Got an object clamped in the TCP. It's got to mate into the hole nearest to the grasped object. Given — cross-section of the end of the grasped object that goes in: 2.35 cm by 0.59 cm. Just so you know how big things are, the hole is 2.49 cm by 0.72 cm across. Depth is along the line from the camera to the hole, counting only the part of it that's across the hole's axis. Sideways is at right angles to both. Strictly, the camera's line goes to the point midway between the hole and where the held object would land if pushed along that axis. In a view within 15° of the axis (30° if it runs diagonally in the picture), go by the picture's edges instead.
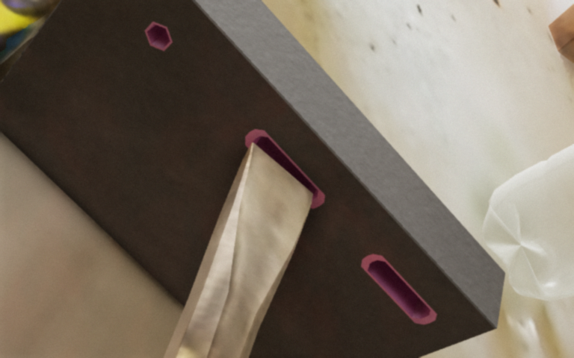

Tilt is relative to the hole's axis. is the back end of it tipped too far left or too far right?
right

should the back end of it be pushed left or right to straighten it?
left

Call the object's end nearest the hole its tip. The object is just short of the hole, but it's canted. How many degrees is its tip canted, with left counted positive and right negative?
+8°

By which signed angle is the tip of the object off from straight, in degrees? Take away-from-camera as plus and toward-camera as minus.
-3°

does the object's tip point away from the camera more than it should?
no

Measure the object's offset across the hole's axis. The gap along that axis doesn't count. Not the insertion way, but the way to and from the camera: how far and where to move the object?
2.9 mm farther from the camera

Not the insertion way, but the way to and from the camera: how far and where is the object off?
2.9 mm too close to the camera

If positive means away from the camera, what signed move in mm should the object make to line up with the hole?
+2.9 mm
